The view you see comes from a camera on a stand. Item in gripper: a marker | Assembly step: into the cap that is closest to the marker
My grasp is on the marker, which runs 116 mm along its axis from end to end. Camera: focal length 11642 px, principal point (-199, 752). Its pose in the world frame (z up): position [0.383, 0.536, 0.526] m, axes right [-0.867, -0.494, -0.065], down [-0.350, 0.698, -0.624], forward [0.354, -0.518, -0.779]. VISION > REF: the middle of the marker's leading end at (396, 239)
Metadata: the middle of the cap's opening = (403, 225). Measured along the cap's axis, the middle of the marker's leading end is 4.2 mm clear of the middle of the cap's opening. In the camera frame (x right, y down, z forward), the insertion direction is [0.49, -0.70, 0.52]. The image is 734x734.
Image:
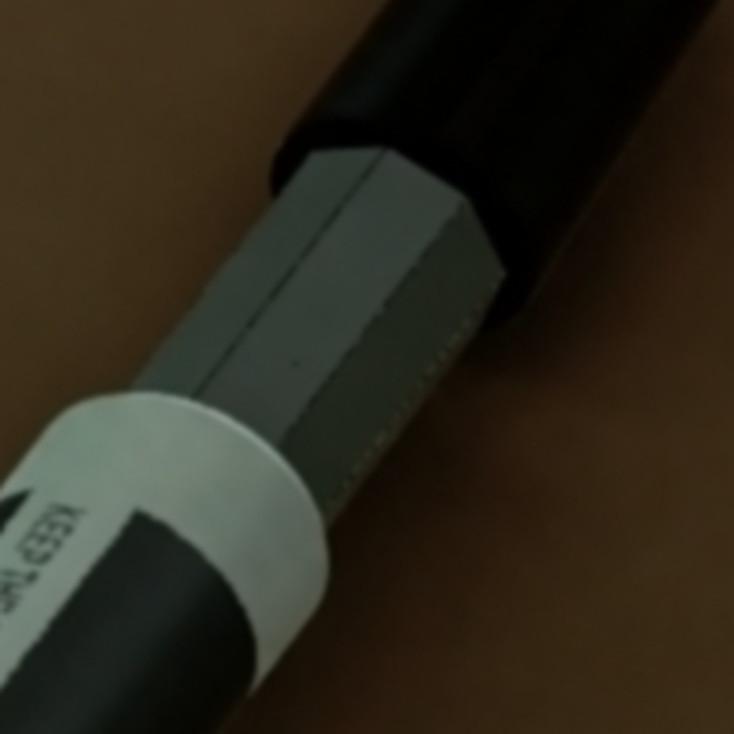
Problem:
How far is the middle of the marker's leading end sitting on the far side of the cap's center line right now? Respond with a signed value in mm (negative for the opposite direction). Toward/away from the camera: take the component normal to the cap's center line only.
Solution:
-4.5
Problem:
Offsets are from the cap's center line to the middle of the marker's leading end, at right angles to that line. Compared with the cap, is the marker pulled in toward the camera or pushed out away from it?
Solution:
Pulled in
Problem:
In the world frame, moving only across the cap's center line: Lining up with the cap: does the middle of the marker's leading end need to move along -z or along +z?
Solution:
-z
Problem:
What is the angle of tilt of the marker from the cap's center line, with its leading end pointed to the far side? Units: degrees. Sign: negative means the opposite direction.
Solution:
4.8
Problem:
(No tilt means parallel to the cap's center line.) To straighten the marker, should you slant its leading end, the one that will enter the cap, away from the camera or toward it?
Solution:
toward
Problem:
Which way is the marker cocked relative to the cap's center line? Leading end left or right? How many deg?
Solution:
right, 2.2°
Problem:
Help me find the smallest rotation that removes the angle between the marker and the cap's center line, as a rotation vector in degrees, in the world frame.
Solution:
[-5, 0, 0]
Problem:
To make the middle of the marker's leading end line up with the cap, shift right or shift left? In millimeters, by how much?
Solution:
left, 0.1 mm
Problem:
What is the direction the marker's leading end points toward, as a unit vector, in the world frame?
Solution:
[0.00, -1.00, -0.10]
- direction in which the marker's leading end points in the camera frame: [0.50, -0.63, 0.59]
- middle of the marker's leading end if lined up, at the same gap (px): (368, 276)
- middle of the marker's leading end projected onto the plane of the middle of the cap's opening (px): (431, 188)
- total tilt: 5.3°
